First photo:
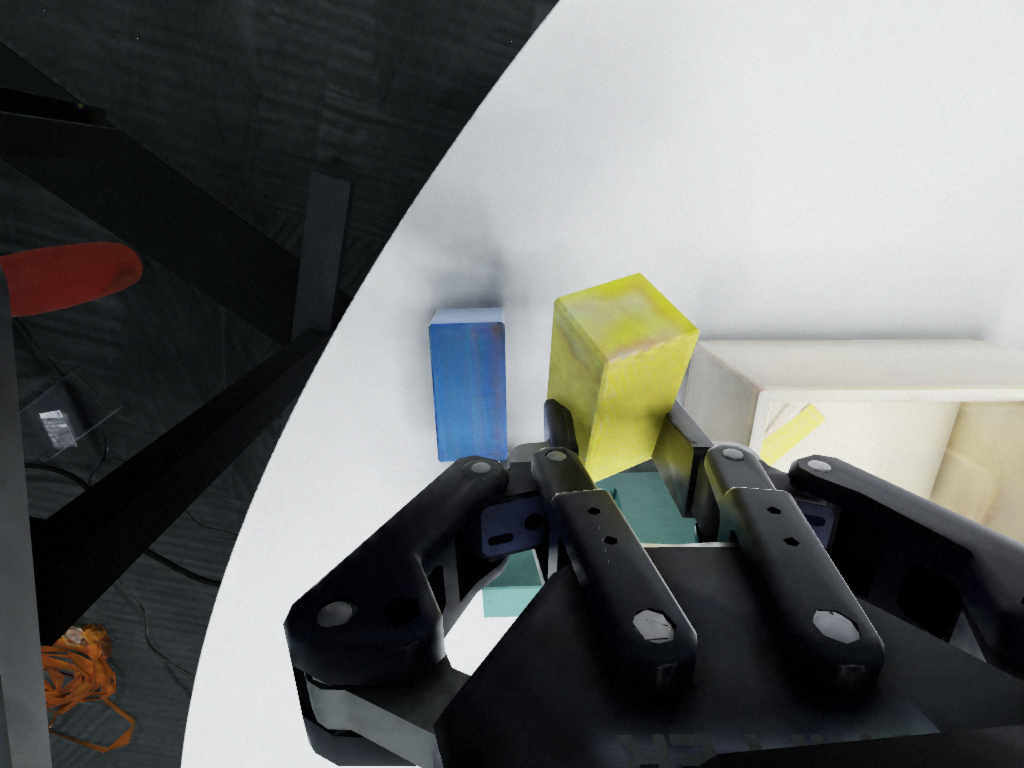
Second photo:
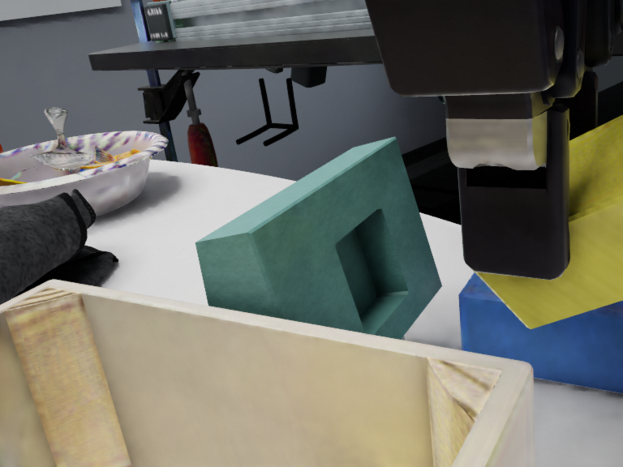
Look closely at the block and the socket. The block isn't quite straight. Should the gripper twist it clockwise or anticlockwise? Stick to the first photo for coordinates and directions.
clockwise

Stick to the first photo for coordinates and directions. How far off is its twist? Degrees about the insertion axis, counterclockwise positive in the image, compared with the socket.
+23

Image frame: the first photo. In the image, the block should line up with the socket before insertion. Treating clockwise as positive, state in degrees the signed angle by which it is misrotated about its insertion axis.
-23°

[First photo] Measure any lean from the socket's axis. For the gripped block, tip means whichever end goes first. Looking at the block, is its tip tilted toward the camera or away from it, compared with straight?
away

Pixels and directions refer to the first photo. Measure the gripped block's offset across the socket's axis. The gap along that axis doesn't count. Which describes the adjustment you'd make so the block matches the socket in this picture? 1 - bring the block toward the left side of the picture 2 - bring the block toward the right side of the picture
1

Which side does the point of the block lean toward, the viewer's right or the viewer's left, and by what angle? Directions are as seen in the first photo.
The viewer's left, 3°

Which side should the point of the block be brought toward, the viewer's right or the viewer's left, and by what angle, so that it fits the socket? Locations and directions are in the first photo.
The viewer's right, 3°
